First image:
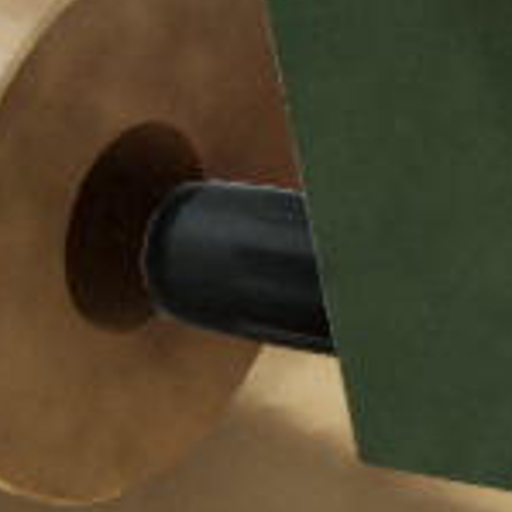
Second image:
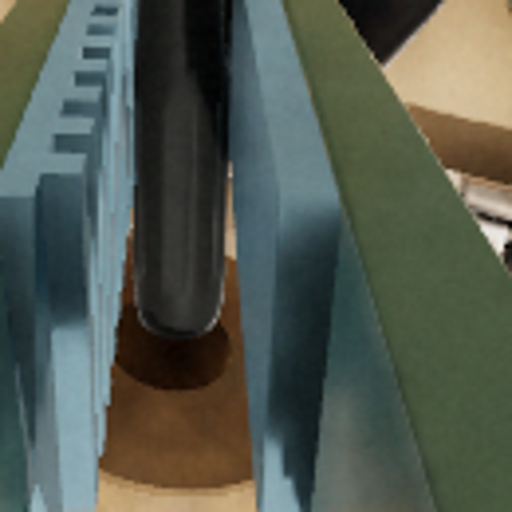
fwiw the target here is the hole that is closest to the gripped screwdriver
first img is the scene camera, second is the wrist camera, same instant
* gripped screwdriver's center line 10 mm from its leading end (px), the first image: (298, 270)
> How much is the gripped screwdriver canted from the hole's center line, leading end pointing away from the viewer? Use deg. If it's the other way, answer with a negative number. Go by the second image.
+1
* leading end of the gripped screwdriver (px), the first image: (167, 248)
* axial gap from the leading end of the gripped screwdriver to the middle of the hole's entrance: 3.2 mm
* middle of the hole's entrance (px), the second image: (169, 340)
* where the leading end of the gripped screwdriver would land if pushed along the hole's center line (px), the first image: (131, 237)
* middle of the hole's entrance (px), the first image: (135, 228)
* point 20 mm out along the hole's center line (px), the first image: (369, 299)
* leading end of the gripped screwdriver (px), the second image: (178, 317)
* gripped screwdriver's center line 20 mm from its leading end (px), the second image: (179, 168)
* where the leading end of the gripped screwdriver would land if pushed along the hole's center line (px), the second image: (174, 338)
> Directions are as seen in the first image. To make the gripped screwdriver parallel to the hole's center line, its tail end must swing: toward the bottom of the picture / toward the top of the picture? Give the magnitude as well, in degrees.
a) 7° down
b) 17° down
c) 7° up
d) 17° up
a
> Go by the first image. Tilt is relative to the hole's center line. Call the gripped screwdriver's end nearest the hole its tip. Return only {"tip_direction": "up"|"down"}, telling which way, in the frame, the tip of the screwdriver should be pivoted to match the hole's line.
{"tip_direction": "up"}
